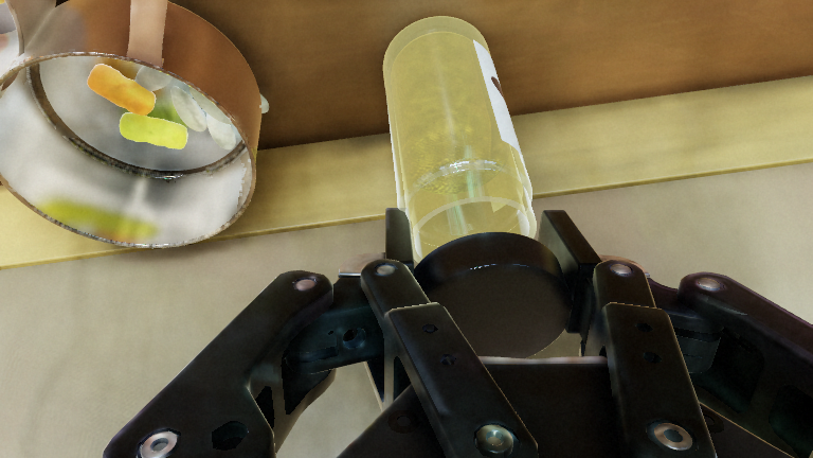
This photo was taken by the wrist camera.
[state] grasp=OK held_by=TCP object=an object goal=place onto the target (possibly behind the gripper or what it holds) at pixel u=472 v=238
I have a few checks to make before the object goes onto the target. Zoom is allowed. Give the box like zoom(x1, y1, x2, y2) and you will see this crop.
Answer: zoom(320, 120, 610, 410)
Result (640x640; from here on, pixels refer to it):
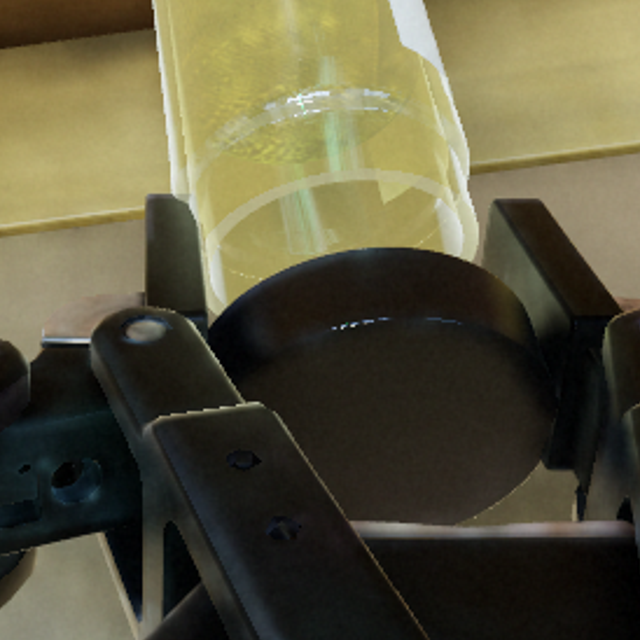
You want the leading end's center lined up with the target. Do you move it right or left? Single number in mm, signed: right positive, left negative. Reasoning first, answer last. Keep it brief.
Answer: Leading end at (361, 372), target at (336, 262)
Gap along the axis ≈ 15.6 mm
Pushed straight on, it lands at (340, 273)
Its miss has a component of 2.2 px right
Scale that way ≈ 7.42 px/mm
Offset = 2.2 / 7.42 = 0.3 mm
Final answer: -0.3
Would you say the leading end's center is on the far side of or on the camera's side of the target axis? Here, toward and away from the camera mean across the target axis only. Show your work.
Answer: Leading end at (361, 372), target at (336, 262)
Gap along the axis ≈ 15.6 mm
Pushed straight on, it lands at (340, 273)
Its miss has a component of 12.0 px away from the camera
Scale that way ≈ 4.16 px/mm
Offset = 12.0 / 4.16 = 2.9 mm
Final answer: Far side
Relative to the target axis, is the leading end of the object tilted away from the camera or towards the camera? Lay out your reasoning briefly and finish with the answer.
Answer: Leading end at (361, 372)
10 mm back along its center line: (374, 433)
If it were straight, that would be at (376, 441)
The difference has a component of 7.1 px towards the camera
At about 3.63 px/mm, that's 7.1 / 3.63 = 2.0 mm
Its back end leans asin(2.0 / 10) = 12° that way, so its leading end points away from the camera
Final answer: Away
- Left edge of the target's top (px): (196, 290)
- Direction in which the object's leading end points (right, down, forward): [-0.06, -0.67, 0.74]
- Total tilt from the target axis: 11 degrees
